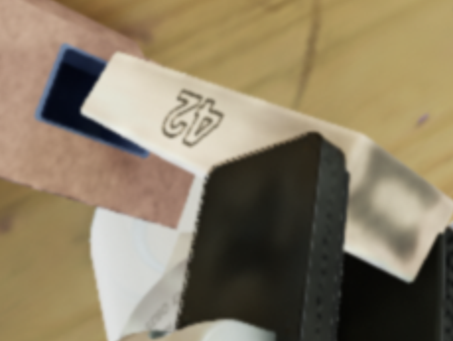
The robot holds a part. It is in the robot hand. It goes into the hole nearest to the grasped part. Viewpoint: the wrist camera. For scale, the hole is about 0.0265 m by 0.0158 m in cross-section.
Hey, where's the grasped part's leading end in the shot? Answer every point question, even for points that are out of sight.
[144, 109]

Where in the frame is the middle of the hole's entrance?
[107, 103]

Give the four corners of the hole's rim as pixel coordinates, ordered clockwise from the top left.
[66, 46], [166, 91], [144, 155], [39, 117]

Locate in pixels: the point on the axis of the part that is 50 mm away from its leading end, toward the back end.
[287, 170]

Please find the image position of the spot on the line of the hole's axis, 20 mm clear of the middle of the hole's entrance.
[156, 111]

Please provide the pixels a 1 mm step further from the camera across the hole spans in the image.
4.1

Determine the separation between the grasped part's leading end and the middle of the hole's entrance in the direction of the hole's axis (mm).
15.2 mm

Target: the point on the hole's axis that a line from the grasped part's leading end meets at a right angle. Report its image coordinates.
[144, 109]

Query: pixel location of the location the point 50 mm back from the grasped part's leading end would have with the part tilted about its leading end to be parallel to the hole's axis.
[307, 133]

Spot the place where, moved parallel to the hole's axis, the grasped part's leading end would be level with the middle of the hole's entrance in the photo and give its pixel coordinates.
[107, 103]

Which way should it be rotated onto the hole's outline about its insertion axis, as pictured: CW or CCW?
CCW

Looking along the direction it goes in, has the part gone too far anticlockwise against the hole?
No

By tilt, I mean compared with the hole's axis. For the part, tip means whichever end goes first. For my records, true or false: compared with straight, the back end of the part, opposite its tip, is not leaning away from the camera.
True

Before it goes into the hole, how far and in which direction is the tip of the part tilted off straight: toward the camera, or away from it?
3° away from the camera

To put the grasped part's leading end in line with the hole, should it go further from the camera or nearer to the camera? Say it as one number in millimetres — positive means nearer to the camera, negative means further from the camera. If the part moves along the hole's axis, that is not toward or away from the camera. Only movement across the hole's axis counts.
0.2
